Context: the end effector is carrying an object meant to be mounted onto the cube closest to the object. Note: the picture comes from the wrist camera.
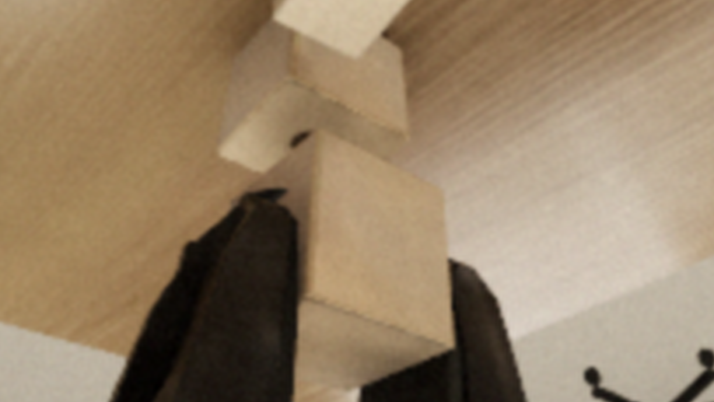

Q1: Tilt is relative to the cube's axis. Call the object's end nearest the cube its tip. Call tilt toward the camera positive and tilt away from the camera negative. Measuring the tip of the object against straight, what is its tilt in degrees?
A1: +3°

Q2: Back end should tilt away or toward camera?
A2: toward

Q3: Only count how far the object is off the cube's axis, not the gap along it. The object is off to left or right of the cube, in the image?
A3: Right

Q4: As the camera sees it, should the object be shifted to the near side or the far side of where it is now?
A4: the far side

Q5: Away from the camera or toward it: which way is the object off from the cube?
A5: toward
